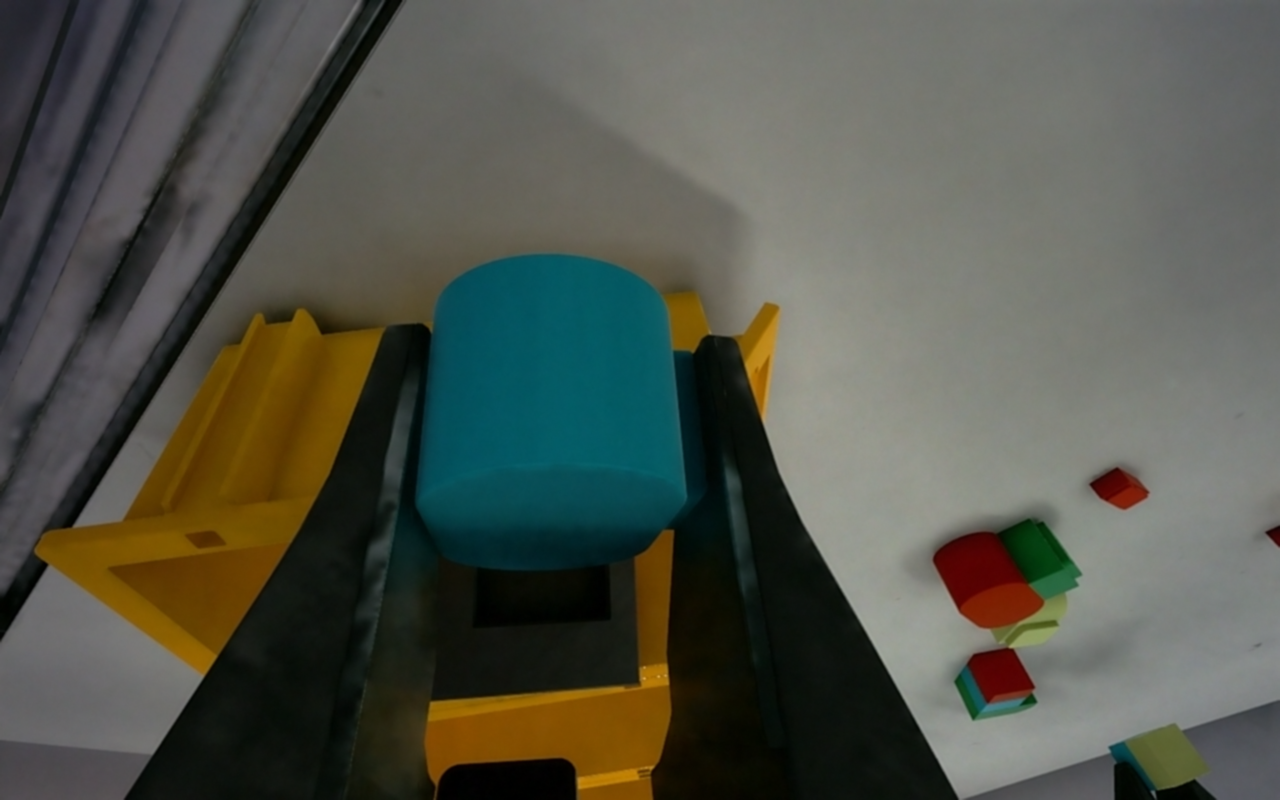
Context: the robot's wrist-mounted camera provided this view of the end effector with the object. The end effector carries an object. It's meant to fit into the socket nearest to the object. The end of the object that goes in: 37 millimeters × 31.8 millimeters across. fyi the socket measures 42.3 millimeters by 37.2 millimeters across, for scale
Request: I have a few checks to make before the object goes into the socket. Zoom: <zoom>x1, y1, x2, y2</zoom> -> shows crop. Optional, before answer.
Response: <zoom>350, 290, 800, 740</zoom>
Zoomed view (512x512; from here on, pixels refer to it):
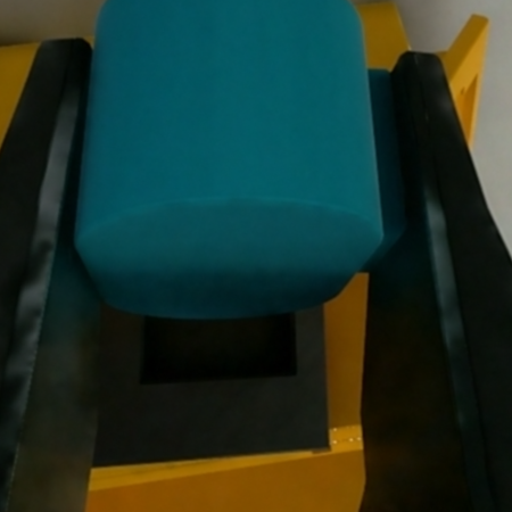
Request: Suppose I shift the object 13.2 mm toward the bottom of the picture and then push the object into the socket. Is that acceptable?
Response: No. Swing the object's rear end 11.1° toward the bottom of the picture, pivoting on its leading end. Then make that move, and guide it straight in.
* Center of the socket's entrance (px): (219, 309)
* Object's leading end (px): (221, 236)
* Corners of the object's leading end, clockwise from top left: (184, 160), (259, 161), (262, 318), (179, 320)
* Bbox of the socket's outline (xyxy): [139, 240, 297, 385]
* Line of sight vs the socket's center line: 1.1°
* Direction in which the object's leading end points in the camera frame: [-0.17, 0.44, 0.88]
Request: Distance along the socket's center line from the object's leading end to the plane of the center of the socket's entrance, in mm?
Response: Hard to tell when looking along the axis: probably 49 to 70 mm. A look from the side would settle it.
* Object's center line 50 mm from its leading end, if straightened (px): (229, 193)
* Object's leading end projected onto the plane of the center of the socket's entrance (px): (217, 261)
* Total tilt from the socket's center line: 11.1°
